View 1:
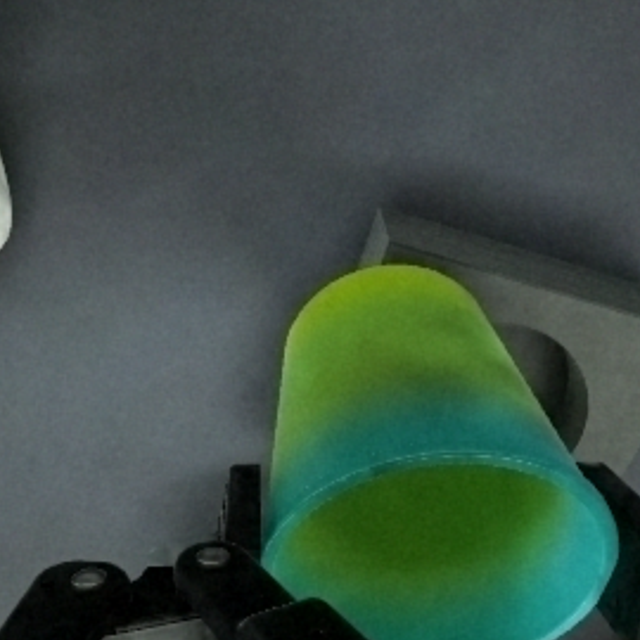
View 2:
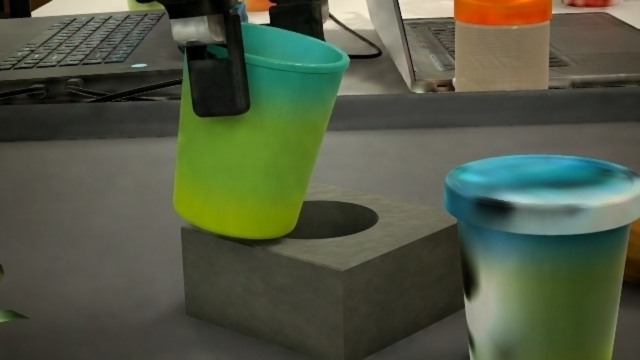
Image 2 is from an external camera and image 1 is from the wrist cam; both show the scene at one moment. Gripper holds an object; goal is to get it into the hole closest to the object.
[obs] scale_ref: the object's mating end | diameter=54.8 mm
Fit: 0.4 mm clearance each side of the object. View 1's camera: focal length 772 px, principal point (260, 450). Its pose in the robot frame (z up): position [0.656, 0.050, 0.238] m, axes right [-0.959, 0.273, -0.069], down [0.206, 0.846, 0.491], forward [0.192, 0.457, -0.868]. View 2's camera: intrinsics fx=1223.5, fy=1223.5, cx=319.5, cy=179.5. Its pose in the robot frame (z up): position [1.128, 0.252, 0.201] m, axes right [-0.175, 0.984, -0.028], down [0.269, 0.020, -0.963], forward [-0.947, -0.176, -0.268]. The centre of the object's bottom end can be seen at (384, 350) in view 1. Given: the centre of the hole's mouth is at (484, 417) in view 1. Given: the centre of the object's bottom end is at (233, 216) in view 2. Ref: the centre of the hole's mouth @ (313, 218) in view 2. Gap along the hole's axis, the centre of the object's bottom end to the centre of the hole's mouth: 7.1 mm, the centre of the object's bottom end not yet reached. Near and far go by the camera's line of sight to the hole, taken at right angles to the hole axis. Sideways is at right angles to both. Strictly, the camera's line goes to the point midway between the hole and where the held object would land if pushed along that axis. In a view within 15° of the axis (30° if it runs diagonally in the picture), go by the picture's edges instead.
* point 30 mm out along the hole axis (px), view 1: (506, 473)
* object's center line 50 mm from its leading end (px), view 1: (413, 488)
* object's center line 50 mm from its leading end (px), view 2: (256, 101)
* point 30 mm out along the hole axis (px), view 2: (311, 151)
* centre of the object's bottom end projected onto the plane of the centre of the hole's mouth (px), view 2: (234, 233)
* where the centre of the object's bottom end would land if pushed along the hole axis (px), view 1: (382, 340)
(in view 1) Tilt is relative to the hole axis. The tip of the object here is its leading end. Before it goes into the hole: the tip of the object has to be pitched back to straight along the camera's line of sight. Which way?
Away from the lens
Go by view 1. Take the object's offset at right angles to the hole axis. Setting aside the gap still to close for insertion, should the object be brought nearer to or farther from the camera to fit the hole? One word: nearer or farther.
farther
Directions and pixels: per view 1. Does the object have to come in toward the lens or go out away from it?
out
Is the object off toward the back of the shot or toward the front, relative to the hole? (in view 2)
Toward the front
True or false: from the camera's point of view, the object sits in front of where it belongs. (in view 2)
True
